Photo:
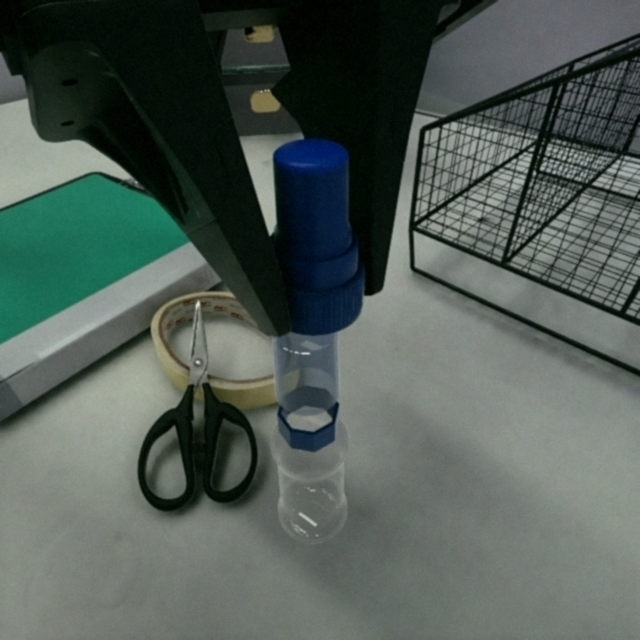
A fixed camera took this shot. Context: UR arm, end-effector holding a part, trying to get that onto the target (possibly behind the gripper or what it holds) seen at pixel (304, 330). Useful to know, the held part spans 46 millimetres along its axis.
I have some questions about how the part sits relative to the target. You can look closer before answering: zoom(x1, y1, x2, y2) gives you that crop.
zoom(120, 40, 500, 420)
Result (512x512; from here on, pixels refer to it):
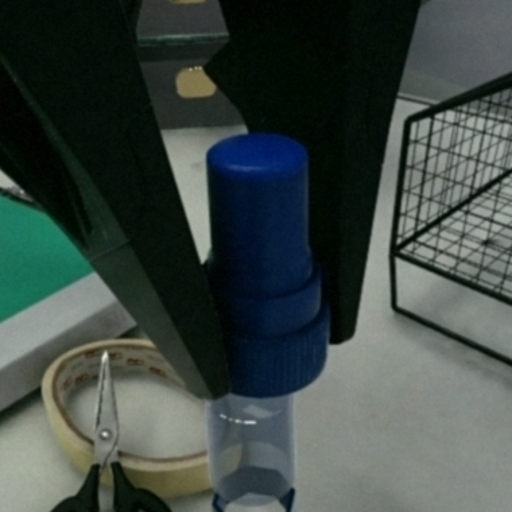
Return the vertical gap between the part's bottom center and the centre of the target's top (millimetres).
10.6
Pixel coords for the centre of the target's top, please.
(249, 391)
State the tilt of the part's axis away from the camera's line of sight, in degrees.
51
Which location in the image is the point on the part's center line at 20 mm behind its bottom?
(260, 276)
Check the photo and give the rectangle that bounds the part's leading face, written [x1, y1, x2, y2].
[198, 318, 326, 399]
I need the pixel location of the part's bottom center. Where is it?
(262, 356)
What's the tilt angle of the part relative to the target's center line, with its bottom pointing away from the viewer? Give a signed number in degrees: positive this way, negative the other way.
-1
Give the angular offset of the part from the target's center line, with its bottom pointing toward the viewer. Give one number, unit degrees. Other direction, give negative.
1
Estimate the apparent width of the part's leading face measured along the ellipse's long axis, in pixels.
128
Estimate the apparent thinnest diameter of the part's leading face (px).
80
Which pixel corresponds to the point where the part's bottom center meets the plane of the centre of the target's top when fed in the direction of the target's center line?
(263, 391)
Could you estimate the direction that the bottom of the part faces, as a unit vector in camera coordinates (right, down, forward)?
[0.02, 0.76, 0.65]
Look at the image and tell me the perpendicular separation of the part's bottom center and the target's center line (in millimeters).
3.3
